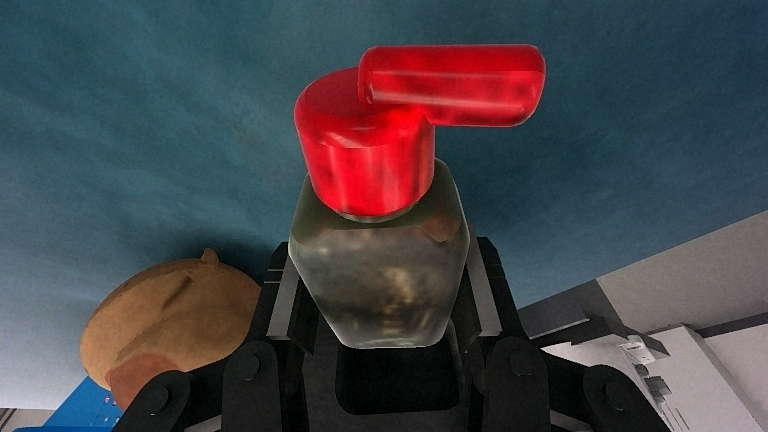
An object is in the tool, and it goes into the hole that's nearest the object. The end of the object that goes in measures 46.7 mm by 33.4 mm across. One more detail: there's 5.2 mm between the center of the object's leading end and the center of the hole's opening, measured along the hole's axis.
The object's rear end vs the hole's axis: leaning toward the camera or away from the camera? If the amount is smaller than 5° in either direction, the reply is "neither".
neither

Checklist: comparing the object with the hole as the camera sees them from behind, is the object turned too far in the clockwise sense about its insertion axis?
Yes

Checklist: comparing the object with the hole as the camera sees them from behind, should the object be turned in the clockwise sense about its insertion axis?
No

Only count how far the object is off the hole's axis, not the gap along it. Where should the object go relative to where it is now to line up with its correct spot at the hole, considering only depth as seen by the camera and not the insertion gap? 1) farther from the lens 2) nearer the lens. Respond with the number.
2
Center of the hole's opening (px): (397, 356)
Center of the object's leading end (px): (390, 310)
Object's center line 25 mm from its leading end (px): (386, 284)
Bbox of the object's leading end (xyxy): [342, 277, 439, 349]
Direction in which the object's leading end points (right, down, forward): [0.07, 0.66, 0.75]
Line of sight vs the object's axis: 23°
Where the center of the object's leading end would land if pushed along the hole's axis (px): (391, 315)
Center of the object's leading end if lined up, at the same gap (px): (395, 352)
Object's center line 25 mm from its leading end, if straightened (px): (382, 284)
